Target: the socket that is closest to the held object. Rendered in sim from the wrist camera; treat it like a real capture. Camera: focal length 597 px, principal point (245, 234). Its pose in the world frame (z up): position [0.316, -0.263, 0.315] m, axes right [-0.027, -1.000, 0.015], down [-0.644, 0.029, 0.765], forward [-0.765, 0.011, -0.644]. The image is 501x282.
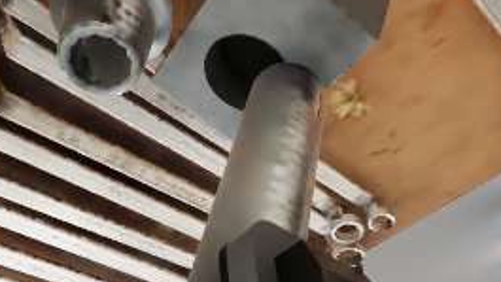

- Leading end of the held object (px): (288, 98)
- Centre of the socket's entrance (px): (246, 75)
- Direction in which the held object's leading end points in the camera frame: [0.16, -0.61, 0.78]
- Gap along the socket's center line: 3.4 mm
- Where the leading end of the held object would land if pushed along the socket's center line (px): (291, 91)
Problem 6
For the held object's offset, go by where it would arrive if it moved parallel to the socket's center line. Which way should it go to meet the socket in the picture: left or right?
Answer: Left
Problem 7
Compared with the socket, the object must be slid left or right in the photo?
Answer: Left
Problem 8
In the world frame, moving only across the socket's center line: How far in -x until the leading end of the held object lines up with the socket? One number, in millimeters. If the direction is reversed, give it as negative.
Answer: -2.8
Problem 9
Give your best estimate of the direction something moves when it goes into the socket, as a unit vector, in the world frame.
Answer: [-0.02, -0.30, -0.96]
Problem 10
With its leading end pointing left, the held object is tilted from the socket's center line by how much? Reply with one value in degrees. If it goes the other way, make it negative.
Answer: 3
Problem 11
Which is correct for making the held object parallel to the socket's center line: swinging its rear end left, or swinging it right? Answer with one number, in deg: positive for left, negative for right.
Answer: 3
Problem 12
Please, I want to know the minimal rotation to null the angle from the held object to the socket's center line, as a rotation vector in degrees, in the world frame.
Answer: [-7, -10, 3]
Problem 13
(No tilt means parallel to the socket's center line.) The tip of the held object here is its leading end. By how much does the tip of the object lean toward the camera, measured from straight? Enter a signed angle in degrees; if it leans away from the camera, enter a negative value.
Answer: -12°
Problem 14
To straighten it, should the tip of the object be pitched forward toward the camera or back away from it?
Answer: The tip should be pitched forward toward the camera.
